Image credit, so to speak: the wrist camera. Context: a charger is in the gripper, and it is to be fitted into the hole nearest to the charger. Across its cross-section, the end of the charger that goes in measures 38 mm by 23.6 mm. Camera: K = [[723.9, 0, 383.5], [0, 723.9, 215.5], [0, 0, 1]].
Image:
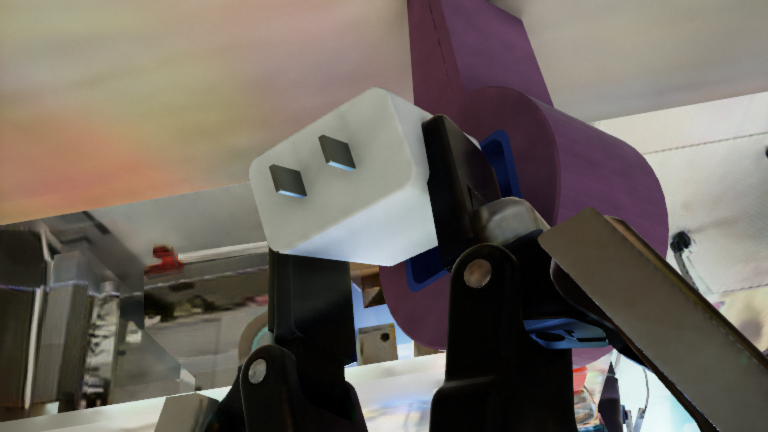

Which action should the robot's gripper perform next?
Tilt the charger's rear end 27 degrees further from the camera, pivoting on its leading end. Then slide it straight in.
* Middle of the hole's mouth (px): [455, 214]
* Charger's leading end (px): [428, 203]
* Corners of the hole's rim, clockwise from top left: [404, 208], [499, 132], [518, 222], [413, 290]
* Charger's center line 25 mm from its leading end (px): [381, 189]
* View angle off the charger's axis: 28 degrees
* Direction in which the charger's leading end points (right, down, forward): [0.50, 0.12, 0.86]
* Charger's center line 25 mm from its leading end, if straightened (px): [349, 178]
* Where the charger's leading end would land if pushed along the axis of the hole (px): [455, 212]
